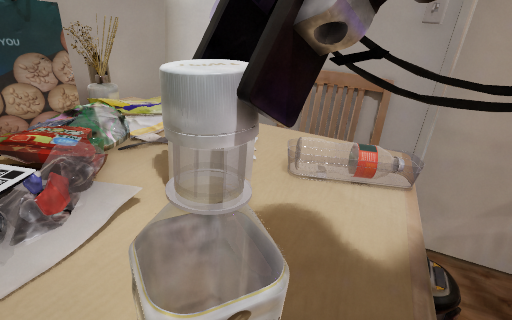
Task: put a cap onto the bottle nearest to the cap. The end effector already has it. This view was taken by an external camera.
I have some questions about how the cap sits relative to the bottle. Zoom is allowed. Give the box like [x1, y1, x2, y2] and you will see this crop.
[130, 30, 290, 190]
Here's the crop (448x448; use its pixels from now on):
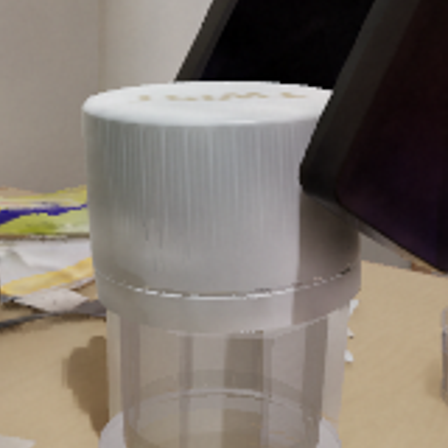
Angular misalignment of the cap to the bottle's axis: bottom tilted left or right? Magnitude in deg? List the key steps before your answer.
Bottom at (231, 281)
20 mm back along its center line: (221, 112)
If it were straight, that would be at (236, 112)
The difference has a component of 15.4 px left
At about 9.01 px/mm, that's 15.4 / 9.01 = 1.7 mm
Its back end leans asin(1.7 / 20) = 5° that way, so its bottom points right
So: 5° right
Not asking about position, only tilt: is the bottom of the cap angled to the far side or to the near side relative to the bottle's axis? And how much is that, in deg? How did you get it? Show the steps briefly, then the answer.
If it were straight, the cap would be seen about 71° from end-on
It's seen about 70° from end-on
Its back end leans 71 - 70 = 1° to the near side, so its bottom points to the far side
So: 1° to the far side
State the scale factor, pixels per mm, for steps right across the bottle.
8.1
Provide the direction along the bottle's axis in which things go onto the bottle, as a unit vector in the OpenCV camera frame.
[-0.09, 0.91, 0.40]
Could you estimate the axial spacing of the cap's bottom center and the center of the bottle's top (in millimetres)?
3.1
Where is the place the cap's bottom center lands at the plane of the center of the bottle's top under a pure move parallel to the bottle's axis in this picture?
(230, 304)
